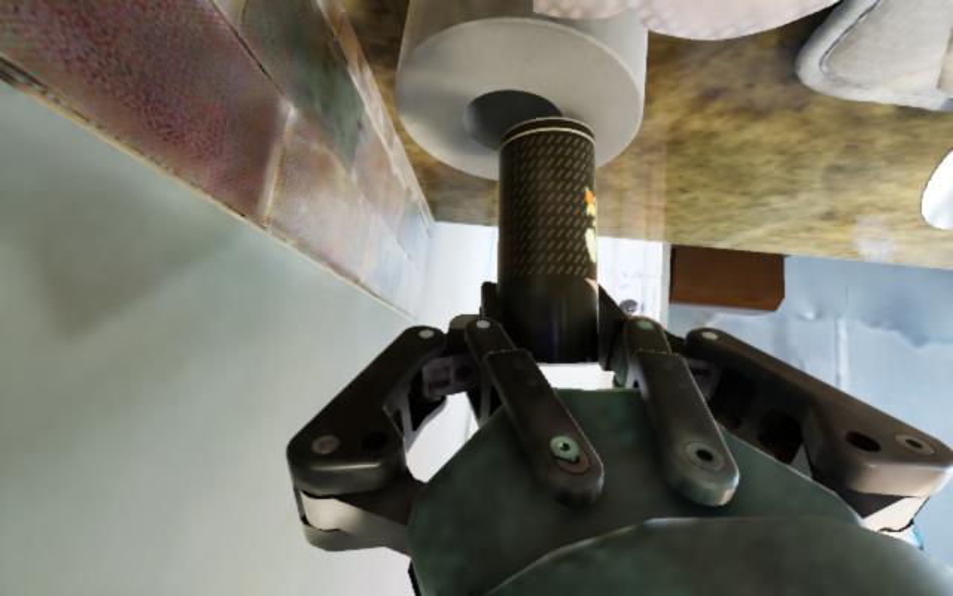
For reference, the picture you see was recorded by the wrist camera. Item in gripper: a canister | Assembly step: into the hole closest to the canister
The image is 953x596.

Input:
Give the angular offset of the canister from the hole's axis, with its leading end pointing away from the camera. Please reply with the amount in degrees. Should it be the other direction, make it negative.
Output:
-4

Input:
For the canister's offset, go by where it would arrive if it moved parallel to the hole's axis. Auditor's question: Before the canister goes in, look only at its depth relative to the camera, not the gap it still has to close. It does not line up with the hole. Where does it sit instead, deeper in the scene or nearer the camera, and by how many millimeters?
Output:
Deeper in the scene, 5.8 mm

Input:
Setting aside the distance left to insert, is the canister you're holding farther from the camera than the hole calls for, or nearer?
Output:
Farther

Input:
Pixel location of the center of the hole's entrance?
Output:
(513, 126)

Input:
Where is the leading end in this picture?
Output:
(545, 143)

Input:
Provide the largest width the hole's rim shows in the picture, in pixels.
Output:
102

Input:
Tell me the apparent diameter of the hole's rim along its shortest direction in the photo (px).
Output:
64

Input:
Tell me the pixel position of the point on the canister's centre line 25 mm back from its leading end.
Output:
(546, 200)

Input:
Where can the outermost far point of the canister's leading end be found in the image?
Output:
(541, 164)

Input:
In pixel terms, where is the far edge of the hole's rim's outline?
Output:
(512, 154)

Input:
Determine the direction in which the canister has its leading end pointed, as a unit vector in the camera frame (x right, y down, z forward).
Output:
[0.01, -0.99, 0.11]

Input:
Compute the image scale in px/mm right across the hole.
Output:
2.4

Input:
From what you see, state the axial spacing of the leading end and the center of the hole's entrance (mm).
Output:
2.9

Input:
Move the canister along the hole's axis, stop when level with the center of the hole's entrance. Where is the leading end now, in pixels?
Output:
(546, 137)

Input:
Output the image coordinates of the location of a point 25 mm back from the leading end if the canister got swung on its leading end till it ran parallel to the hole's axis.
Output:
(539, 198)

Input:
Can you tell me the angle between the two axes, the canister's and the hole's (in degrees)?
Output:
8
